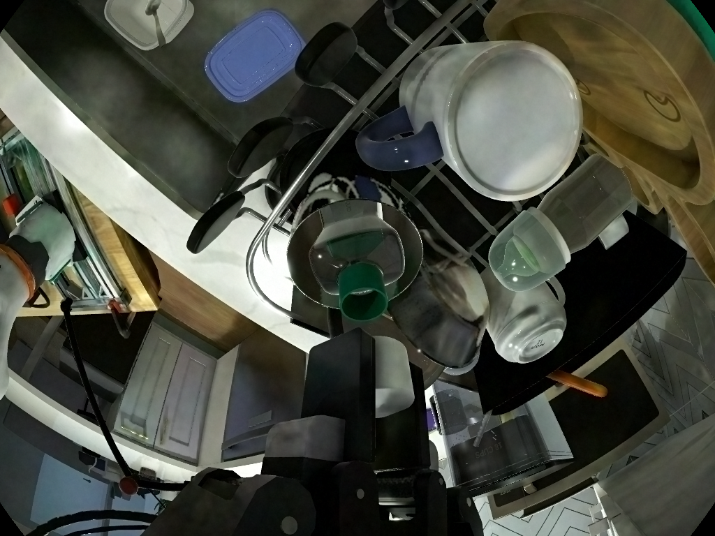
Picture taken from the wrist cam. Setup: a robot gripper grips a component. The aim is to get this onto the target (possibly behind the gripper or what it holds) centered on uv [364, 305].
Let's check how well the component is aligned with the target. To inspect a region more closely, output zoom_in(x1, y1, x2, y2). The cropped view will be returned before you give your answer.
zoom_in(250, 200, 500, 450)
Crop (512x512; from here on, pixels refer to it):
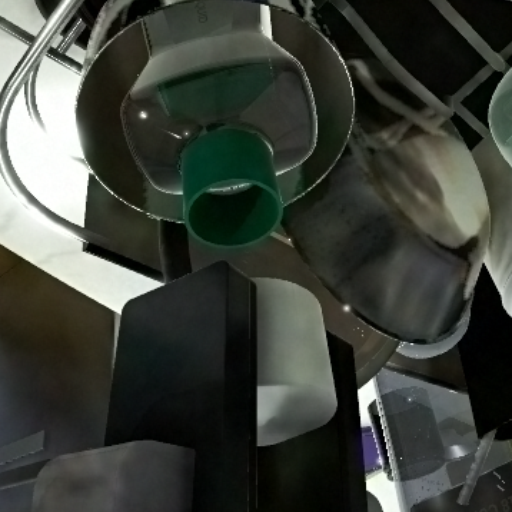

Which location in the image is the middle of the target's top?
(233, 215)

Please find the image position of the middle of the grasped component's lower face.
(250, 320)

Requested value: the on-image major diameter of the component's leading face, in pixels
143 px

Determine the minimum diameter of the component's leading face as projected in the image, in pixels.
78 px

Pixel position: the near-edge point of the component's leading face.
(244, 277)

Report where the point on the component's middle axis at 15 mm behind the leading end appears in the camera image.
(258, 401)

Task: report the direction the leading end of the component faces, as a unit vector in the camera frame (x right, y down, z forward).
[-0.04, -0.63, 0.78]

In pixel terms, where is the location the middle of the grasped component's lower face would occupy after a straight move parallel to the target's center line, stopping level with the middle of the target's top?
(232, 198)

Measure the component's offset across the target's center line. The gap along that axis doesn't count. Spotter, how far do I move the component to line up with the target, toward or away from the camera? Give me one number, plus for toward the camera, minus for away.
-5.1 mm

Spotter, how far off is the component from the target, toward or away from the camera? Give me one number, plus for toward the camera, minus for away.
+5.1 mm

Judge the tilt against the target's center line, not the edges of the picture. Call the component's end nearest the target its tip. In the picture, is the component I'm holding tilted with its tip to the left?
No

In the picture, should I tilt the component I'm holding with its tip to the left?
Yes

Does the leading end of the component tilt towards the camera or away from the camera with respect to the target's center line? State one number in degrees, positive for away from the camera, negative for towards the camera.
+0.5
